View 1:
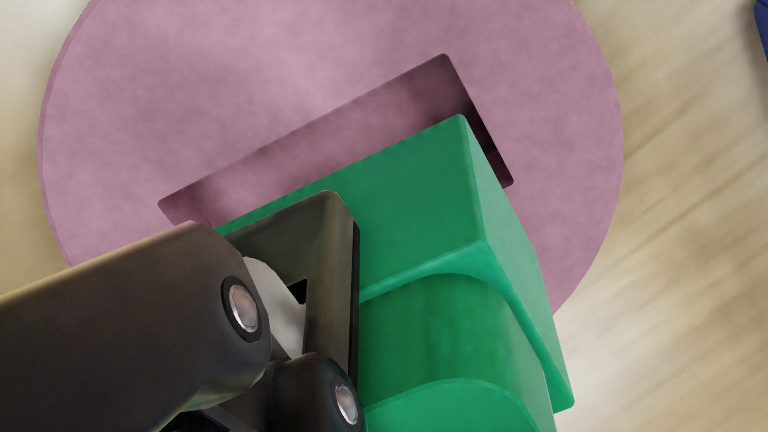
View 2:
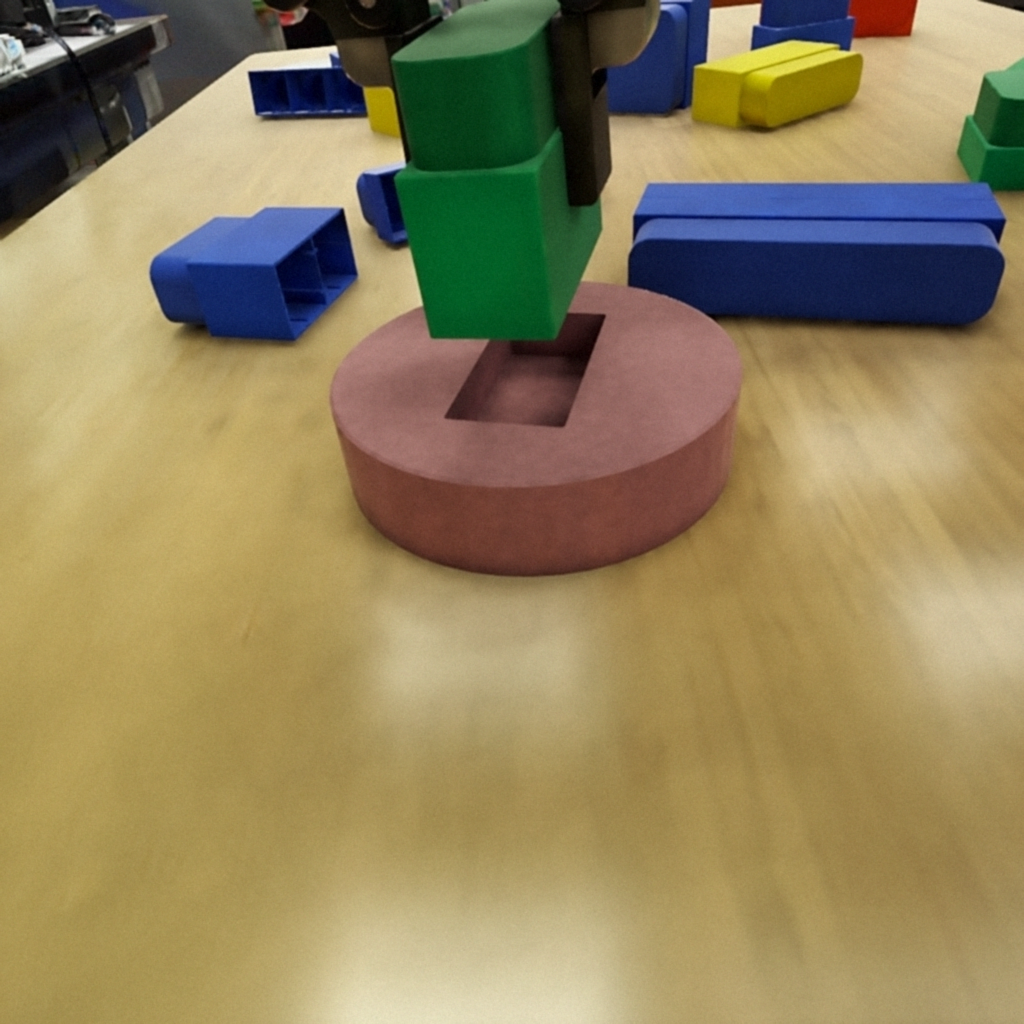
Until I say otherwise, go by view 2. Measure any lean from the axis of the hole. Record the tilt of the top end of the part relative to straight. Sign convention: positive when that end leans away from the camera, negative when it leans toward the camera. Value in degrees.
-1.9°
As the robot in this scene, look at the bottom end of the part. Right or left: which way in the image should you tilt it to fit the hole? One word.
left
